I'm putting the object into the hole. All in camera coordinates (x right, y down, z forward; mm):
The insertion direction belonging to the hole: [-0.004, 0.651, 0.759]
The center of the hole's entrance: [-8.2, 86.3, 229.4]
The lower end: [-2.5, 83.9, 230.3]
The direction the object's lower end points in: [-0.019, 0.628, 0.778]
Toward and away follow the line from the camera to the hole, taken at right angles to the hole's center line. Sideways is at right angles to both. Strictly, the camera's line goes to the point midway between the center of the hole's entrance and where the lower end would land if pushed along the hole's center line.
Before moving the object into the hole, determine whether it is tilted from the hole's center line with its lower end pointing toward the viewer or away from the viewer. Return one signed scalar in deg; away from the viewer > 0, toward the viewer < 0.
2
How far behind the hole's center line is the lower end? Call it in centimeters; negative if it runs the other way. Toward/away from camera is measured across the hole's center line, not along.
0.21
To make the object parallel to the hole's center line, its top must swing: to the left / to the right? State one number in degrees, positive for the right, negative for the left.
-1
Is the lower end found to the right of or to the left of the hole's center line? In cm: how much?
0.58 cm right
